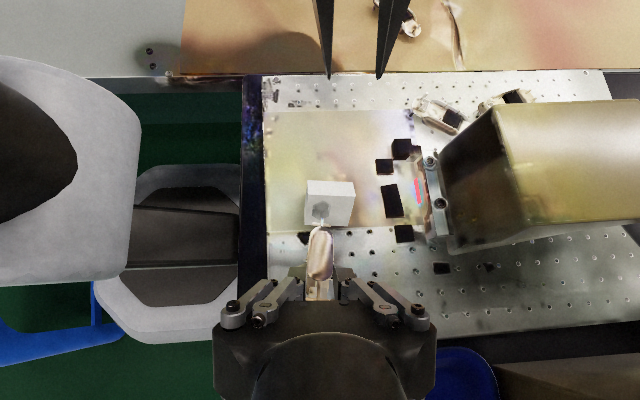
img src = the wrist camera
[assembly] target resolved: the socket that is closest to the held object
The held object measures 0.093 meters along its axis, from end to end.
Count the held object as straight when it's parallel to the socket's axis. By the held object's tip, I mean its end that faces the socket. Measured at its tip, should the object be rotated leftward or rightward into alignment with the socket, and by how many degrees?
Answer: Leftward, 6°
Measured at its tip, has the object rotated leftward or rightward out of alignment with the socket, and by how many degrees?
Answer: Rightward, 6°
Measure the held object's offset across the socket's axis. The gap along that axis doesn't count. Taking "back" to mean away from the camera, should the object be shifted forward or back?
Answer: back
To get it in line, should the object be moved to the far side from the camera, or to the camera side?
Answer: To the far side from the camera, 3.9 mm.
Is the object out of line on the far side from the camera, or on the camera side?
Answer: On the camera side, 3.9 mm.
